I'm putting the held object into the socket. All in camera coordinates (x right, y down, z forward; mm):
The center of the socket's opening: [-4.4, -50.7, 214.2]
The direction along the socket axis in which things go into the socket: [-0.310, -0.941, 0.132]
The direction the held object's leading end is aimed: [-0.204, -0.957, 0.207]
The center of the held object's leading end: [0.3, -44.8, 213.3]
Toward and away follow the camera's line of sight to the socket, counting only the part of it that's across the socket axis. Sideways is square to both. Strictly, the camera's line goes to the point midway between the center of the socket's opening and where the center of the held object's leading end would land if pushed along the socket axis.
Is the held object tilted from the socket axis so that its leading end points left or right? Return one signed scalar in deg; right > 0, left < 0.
5.8
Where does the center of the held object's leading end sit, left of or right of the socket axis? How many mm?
Right, 2.5 mm
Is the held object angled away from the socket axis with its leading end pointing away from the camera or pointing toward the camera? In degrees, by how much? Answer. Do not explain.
Away, 4.8 degrees
